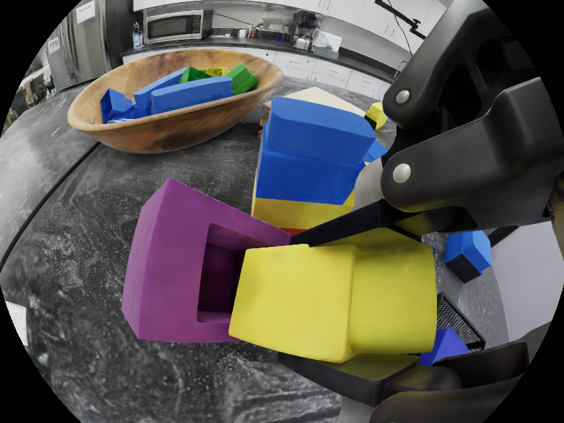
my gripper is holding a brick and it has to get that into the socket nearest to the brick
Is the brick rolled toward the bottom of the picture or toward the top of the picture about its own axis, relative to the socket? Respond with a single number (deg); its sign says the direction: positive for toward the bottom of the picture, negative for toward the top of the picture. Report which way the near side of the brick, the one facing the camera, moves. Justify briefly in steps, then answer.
Across its leading end, its midline runs from [258, 337] to [272, 261]
Matched to the socket, that would run from [262, 337] to [269, 260]
So it's rolled about 8° toward the top of the picture
Answer: -8

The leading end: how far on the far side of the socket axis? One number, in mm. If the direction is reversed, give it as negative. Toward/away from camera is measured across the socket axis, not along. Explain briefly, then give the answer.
Leading end at [265, 299], socket at [241, 278]
Gap along the axis ≈ 4.7 mm
Pushed straight in, it lands at [257, 298]
Its miss has a component of 17.1 px to the far side
Scale that way ≈ 1.89 px/mm
Offset = 17.1 / 1.89 = 9.0 mm
Answer: 9.0

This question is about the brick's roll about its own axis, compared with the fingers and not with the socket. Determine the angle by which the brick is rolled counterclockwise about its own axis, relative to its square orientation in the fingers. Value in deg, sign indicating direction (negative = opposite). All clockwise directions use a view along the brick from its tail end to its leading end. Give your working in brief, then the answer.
Across its leading end, its midline runs from [258, 337] to [272, 261]
Square in the fingers, that would run from [261, 337] to [270, 260]
So it's rolled about 6° clockwise
Answer: -6

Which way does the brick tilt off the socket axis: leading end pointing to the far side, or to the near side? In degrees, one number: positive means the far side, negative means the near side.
-3

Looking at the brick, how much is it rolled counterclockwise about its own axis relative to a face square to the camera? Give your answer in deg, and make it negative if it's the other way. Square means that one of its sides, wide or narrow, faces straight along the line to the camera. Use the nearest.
-5

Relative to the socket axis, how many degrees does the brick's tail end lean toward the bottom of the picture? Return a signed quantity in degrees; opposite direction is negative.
1

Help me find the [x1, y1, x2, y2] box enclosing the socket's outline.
[196, 221, 274, 322]

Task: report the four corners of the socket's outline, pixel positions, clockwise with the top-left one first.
[209, 221], [274, 245], [269, 321], [196, 322]

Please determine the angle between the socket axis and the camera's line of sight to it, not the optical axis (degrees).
40°

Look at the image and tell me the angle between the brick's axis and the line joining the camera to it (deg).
50°

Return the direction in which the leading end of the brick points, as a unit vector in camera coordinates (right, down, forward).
[-0.81, 0.18, 0.56]
